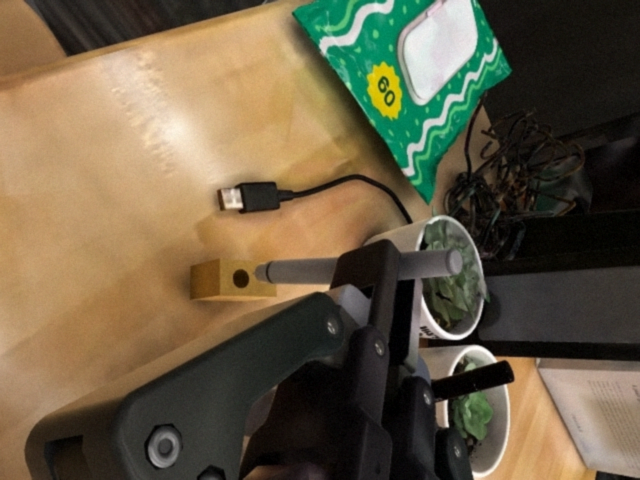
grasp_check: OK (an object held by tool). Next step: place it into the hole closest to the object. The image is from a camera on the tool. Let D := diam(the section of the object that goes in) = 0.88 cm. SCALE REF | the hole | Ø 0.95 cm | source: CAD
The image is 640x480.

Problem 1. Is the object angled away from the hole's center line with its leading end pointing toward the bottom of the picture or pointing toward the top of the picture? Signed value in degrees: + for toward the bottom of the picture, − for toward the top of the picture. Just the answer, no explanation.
-5
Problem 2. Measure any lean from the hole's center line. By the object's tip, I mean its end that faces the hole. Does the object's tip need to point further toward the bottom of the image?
Yes
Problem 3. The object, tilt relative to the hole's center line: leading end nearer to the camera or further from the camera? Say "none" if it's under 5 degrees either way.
none
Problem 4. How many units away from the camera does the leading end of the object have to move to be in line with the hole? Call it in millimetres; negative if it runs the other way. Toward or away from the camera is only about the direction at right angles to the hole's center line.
2
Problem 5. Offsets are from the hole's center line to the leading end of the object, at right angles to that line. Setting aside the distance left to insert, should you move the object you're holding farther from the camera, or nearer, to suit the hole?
Farther
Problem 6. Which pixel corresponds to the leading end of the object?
x=252, y=273
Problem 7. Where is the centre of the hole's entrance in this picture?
x=241, y=278
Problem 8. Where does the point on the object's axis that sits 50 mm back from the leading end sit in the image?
x=329, y=269
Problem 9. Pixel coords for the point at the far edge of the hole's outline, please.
x=249, y=277
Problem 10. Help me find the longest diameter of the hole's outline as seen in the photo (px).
19 px
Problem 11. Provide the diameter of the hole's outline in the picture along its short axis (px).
16 px
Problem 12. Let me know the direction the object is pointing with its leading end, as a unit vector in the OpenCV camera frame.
[-0.69, 0.08, 0.71]
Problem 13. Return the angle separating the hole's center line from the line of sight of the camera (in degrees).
33 degrees
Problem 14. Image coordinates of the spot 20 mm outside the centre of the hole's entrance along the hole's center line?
x=265, y=274
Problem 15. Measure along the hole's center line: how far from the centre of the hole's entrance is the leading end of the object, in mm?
14 mm
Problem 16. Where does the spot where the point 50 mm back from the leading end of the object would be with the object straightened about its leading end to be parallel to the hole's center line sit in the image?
x=327, y=258
